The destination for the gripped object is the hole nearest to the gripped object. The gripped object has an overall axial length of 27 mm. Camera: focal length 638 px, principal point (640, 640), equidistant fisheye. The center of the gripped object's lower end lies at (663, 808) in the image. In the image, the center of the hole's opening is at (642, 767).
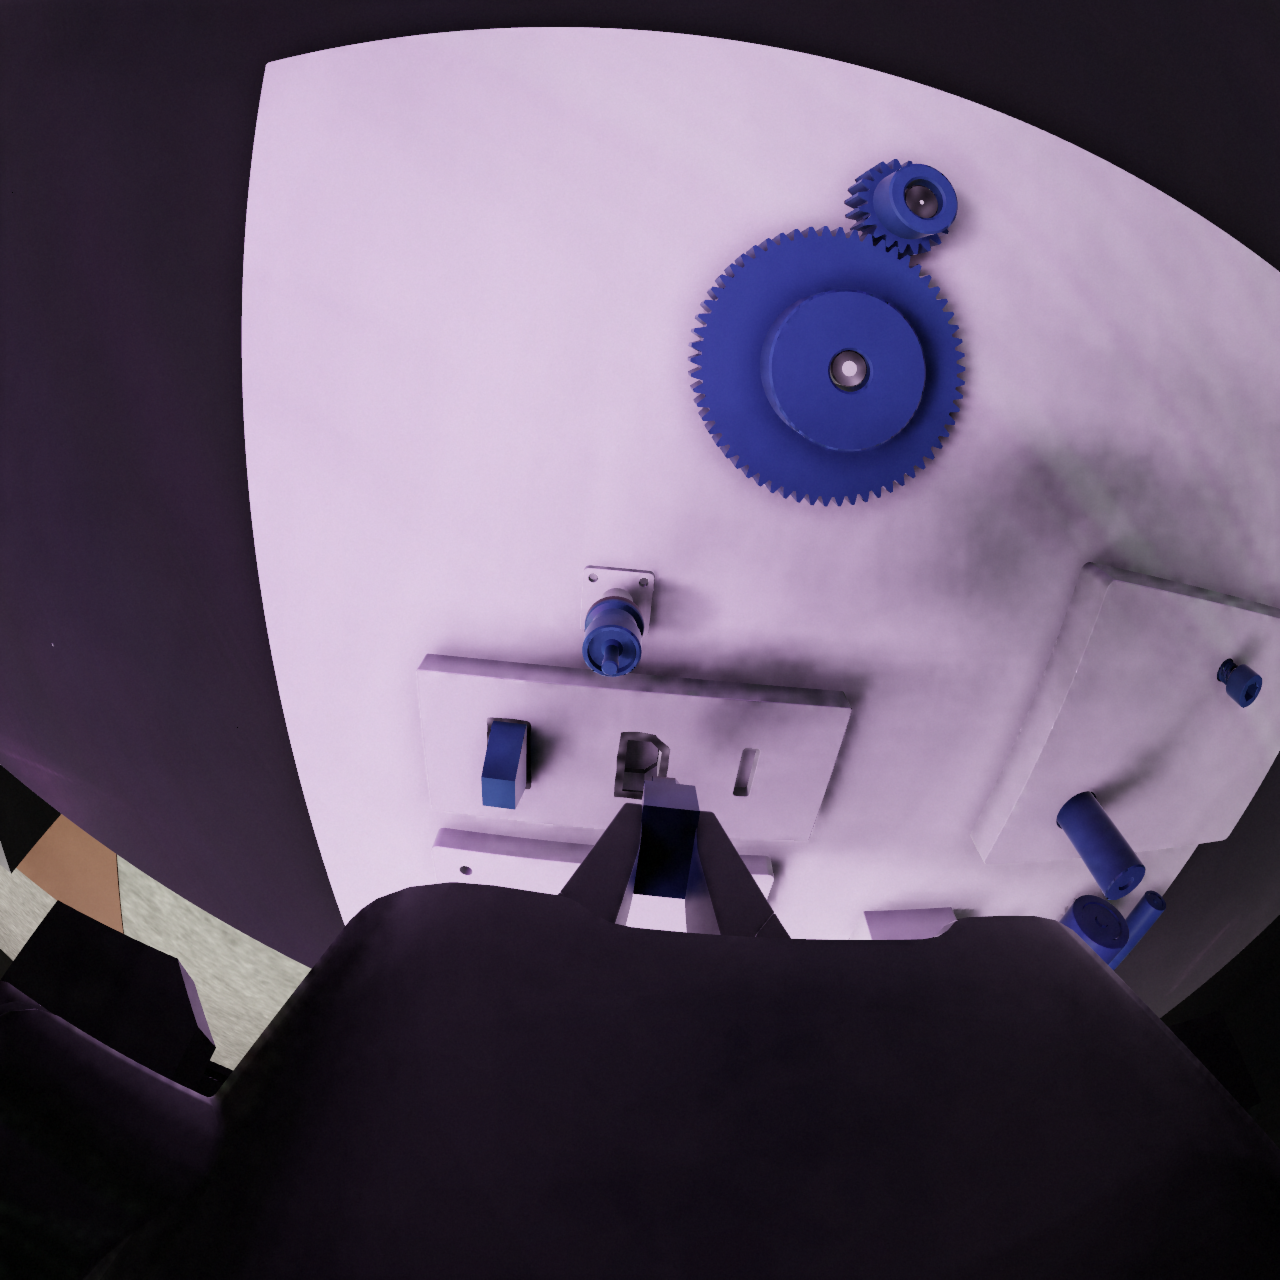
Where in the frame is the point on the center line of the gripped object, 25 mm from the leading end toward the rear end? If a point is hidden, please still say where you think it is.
(665, 850)

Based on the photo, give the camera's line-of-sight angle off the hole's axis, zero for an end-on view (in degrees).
39 degrees

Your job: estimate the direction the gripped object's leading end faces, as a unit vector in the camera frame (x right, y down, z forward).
[0.02, -0.11, 0.99]

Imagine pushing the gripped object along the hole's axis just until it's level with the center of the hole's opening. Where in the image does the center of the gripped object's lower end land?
(662, 762)

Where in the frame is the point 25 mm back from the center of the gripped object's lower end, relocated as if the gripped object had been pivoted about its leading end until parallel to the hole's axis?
(665, 883)

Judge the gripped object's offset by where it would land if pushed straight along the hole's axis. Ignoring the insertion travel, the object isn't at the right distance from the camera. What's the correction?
Move it farther from the camera.

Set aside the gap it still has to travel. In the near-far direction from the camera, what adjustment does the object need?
Move it farther from the camera.

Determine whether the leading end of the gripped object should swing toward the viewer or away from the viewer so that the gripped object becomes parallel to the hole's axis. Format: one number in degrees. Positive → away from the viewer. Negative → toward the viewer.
-21

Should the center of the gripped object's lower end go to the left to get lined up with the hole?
yes

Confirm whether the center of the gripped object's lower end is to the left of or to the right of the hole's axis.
right

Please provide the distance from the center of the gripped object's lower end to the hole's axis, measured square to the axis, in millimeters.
5.8 mm
